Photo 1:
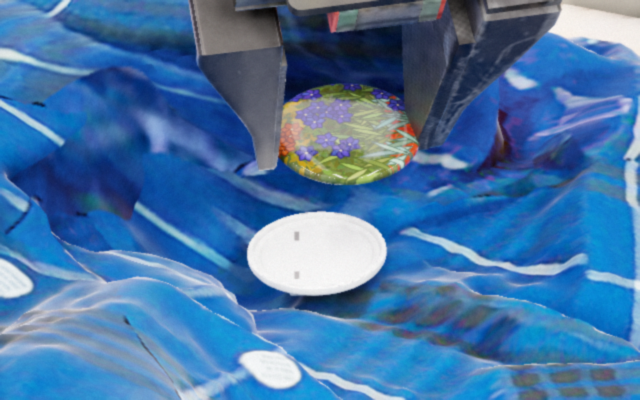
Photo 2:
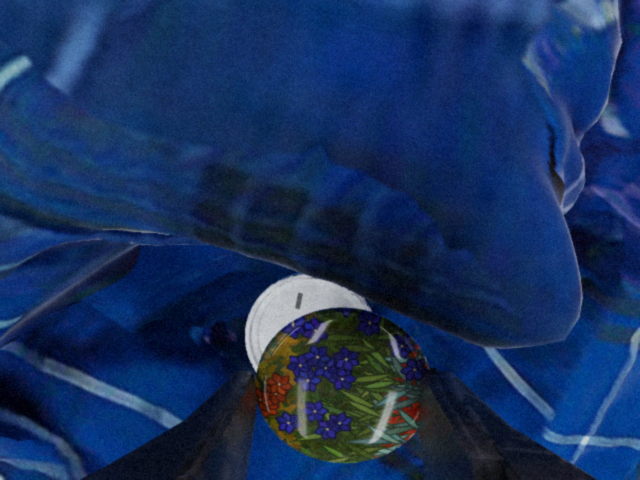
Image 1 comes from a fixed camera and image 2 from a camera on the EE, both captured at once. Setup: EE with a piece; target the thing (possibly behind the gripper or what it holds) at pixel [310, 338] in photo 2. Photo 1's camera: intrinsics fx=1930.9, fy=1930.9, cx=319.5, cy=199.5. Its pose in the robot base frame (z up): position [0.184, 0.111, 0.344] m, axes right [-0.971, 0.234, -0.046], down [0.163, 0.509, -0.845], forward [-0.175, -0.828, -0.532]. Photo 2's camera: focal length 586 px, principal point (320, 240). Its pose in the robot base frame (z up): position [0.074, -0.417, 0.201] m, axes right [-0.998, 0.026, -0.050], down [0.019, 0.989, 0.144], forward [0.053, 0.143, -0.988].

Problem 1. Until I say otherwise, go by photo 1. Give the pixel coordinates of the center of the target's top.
(316, 248)
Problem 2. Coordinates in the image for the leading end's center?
(345, 136)
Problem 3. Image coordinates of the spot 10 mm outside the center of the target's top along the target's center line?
(315, 220)
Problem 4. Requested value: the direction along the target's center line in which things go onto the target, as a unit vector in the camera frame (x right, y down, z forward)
[0.05, 0.85, 0.53]
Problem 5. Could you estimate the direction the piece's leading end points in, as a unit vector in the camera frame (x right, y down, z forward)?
[0.00, 0.74, 0.67]
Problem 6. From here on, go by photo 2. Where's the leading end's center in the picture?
(343, 385)
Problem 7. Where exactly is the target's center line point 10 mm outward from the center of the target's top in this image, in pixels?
(308, 349)
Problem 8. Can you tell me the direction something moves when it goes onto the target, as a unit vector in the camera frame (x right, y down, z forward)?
[0.05, -0.14, 0.99]
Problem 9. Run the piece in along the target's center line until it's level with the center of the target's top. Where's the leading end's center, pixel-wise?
(344, 339)
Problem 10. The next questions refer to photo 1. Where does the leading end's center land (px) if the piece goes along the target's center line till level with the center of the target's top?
(350, 243)
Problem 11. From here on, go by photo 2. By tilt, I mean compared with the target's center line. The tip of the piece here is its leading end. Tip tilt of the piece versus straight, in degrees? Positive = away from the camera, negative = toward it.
-10°
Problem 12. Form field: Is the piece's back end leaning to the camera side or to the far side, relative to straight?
The back end leans 10° to the far side.
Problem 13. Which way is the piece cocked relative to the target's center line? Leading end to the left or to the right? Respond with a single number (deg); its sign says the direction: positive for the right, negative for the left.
-1
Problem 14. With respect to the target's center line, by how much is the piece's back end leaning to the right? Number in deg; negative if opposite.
1
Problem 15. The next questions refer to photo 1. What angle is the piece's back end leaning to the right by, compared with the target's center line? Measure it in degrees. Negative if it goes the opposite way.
2
